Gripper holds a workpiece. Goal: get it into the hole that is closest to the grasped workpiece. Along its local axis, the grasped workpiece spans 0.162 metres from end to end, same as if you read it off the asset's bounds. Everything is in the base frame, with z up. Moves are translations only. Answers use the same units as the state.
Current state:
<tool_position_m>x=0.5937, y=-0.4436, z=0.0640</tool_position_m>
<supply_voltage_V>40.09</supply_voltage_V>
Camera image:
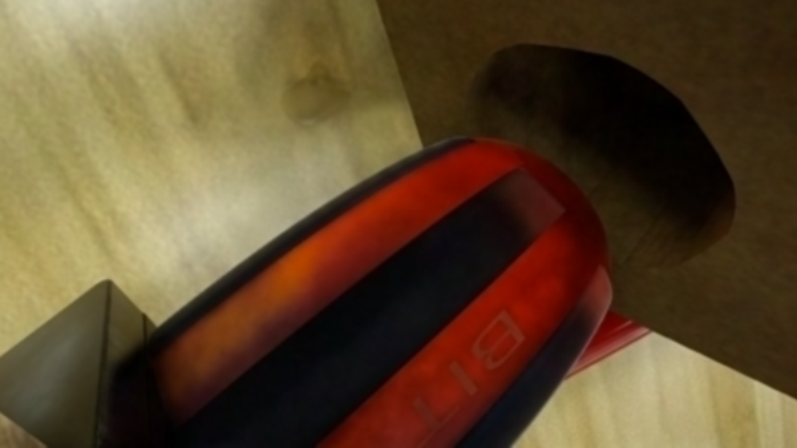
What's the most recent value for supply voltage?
40.09 V
